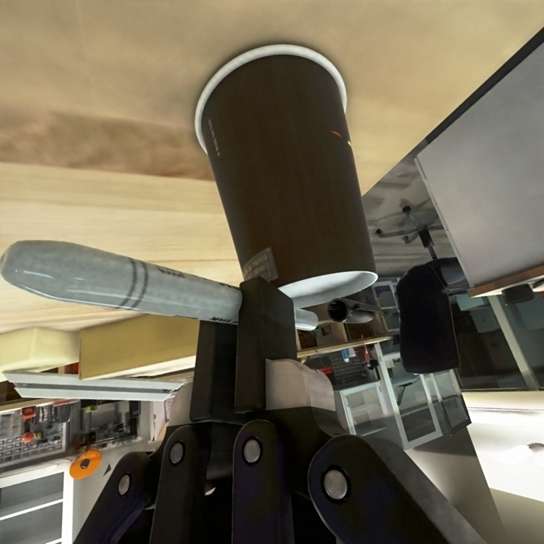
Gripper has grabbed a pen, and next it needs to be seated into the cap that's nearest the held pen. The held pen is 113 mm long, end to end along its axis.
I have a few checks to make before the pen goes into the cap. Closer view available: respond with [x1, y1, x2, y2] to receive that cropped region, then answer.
[280, 250, 380, 350]
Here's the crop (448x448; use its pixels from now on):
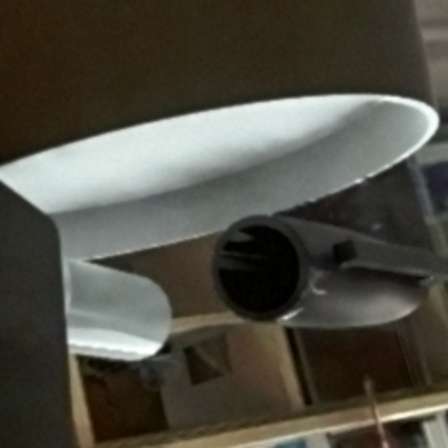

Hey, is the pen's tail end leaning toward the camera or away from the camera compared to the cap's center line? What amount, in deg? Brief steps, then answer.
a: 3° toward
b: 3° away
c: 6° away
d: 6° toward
Leading end at x=132, y=317
10 mm back along its center line: x=91, y=309
If it were straight, that would be at x=81, y=315
The difference has a component of 8.7 px toward the camera
At about 8.48 px/mm, that's 8.7 / 8.48 = 1.0 mm
Its tail end leans asin(1.0 / 10) = 6° that way, so its leading end points away from the camera
Answer: d

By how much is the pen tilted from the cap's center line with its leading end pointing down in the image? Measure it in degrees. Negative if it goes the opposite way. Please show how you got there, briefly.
Leading end at x=132, y=317
10 mm back along its center line: x=91, y=309
If it were straight, that would be at x=81, y=315
The difference has a component of 6.7 px up in the image
At about 10.07 px/mm, that's 6.7 / 10.07 = 0.7 mm
Its tail end leans asin(0.7 / 10) = 4° that way, so its leading end points down in the image
Answer: 4

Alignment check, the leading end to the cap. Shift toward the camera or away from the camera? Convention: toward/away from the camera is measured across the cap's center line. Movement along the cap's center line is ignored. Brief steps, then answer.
Leading end at x=132, y=317, cap at x=258, y=268
Gap along the axis ≈ 20.7 mm
Pushed straight in, it lands at x=221, y=321
Its miss has a component of 33.5 px away from the camera
Scale that way ≈ 7.81 px/mm
Offset = 33.5 / 7.81 = 4.3 mm
Answer: Toward

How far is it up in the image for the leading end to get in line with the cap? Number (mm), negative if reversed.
6.6

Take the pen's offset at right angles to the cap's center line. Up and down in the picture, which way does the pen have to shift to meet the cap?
Up

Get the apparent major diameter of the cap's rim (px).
89 px

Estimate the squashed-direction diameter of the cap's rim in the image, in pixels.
81 px

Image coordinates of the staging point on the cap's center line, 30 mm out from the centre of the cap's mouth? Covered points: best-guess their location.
x=126, y=251

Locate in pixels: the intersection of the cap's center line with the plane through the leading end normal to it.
x=172, y=257
